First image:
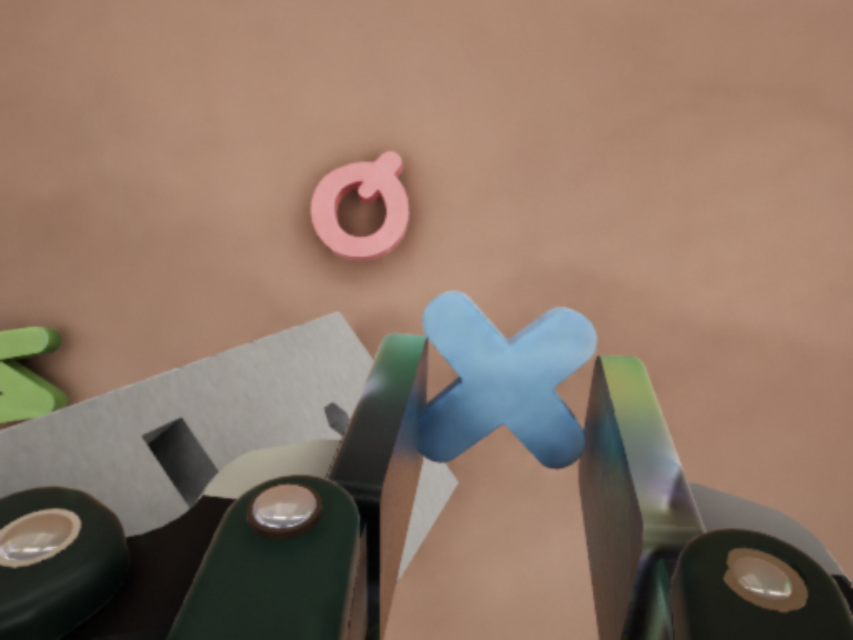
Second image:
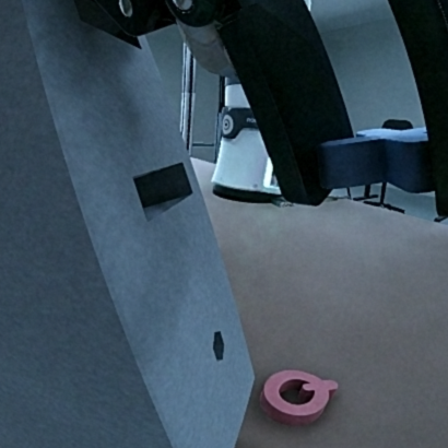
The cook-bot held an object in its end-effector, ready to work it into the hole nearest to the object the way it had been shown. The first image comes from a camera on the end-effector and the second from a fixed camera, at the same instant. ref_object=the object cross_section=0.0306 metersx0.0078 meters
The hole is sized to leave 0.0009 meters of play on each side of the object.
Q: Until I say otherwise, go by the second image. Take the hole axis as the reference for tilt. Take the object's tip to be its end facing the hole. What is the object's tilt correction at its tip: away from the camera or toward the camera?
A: The tip needs 7.3° away from the camera.
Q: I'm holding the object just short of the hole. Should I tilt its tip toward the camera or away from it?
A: Away from the camera.
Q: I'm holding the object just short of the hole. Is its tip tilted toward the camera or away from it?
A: Toward the camera.
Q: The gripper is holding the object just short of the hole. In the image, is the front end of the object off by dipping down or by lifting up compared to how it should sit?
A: up
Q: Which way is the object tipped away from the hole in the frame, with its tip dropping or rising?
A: rising
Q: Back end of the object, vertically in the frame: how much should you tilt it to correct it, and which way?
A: 11.3°, up
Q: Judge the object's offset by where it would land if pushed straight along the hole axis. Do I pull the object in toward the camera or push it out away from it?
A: Push it out away from the camera, 9.5 mm.
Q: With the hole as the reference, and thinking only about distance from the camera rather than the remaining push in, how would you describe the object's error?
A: Closer to the camera than the target
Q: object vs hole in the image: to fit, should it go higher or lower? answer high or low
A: high
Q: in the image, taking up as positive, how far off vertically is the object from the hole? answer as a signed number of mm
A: -5.9 mm
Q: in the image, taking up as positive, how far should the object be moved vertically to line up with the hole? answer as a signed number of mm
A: +5.9 mm
